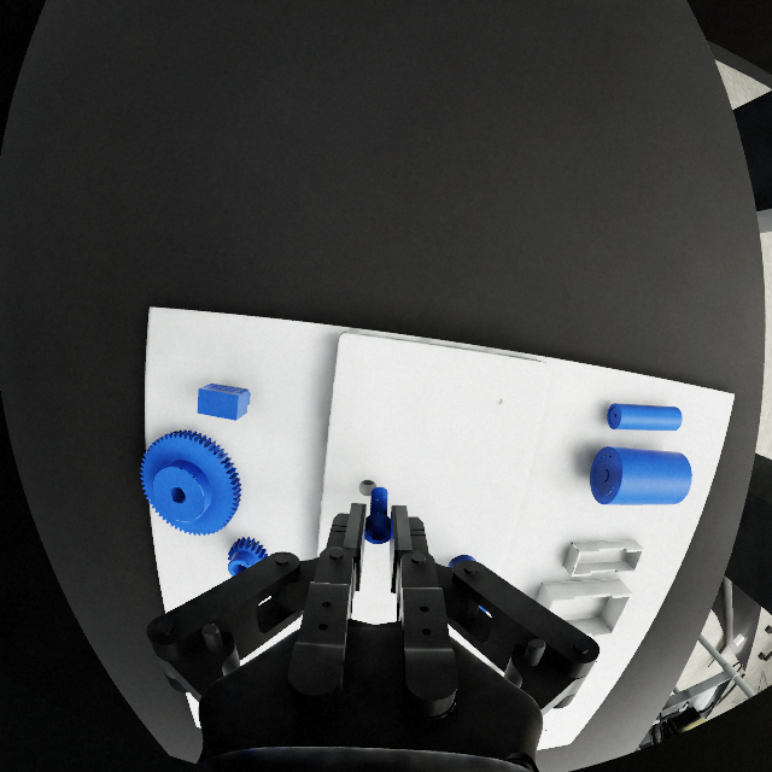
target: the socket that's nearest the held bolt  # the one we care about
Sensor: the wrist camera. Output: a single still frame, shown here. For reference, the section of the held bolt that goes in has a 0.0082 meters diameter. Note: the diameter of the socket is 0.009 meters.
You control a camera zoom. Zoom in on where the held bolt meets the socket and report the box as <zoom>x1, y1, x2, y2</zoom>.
<zoom>330, 440, 460, 570</zoom>
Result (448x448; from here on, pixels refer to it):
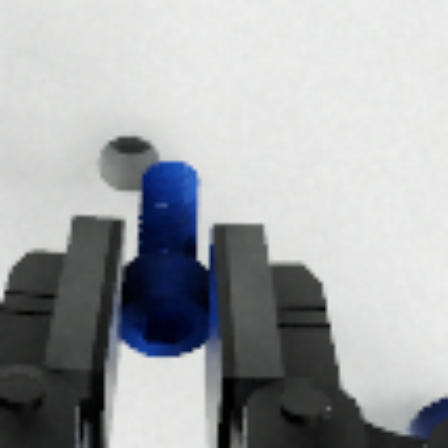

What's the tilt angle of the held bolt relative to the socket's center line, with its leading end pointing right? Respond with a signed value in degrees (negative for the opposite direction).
1.1

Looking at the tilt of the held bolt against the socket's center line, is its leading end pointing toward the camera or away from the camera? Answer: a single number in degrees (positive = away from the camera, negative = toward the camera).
-18.7

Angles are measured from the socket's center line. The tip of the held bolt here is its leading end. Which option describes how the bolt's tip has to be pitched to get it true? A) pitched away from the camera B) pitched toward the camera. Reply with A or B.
A

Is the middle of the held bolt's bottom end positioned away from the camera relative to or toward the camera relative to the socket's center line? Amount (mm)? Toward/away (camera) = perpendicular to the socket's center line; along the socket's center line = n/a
away, 0.1 mm
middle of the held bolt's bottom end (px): (170, 179)
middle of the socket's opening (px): (128, 164)
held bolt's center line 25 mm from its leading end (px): (164, 309)
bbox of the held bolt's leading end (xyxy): [141, 158, 199, 200]
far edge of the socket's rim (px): (128, 192)
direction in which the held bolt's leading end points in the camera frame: [0.02, -0.47, 0.88]
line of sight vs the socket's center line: 24.2°
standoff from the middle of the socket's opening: 4.7 mm
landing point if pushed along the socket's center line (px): (170, 166)
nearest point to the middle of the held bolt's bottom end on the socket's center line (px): (128, 177)
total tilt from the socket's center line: 18.7°
